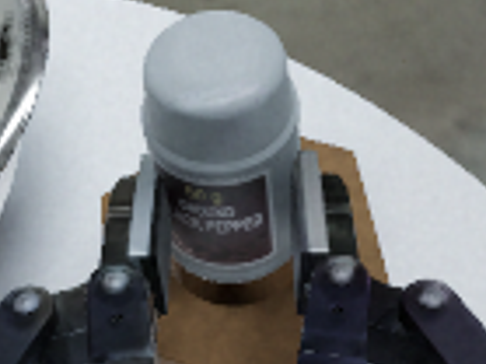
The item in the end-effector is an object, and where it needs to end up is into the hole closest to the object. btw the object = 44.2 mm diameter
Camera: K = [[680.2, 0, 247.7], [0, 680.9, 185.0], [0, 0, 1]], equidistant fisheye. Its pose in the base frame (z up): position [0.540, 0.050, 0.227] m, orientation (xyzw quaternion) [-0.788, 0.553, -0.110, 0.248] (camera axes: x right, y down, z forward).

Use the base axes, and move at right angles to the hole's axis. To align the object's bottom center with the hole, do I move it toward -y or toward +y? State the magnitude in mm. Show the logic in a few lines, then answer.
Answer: Move to the right ≈ -0.8 mm, along [0.57, -0.82, 0.00]
Move further from the camera ≈ -0.1 mm, along [0.82, 0.57, 0.00]
y: -0.8 × -0.82 + -0.1 × 0.57 = 0.6 mm
So: 0.6 mm +y

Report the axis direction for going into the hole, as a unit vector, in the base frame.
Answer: [0.00, 0.00, -1.00]

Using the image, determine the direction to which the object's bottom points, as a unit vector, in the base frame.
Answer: [-0.05, 0.05, -1.00]

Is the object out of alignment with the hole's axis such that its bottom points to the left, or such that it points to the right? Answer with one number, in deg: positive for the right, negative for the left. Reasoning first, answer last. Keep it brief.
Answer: Bottom at (233, 216)
50 mm back along its center line: (220, 109)
If it were straight, that would be at (208, 114)
The difference has a component of 13.6 px to the right
At about 4.26 px/mm, that's 13.6 / 4.26 = 3.2 mm
Its tail end leans asin(3.2 / 50) = 4° that way, so its bottom points to the left
So: -4

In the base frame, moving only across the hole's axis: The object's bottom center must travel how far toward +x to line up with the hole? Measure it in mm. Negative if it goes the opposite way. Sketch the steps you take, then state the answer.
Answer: Move to the right ≈ -0.8 mm, along [0.57, -0.82, 0.00]
Move further from the camera ≈ -0.1 mm, along [0.82, 0.57, 0.00]
x: -0.8 × 0.57 + -0.1 × 0.82 = -0.5 mm
So: -0.5

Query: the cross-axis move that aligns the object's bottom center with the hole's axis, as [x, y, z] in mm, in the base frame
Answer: [-0.5, 0.6, 0.0]
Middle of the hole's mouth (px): (236, 238)
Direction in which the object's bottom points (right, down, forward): [0.04, 0.54, 0.84]
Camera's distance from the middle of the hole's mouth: 21.4 cm
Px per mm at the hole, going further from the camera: 2.8
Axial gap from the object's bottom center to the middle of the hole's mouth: 14.7 mm
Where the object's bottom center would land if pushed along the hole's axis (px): (239, 238)
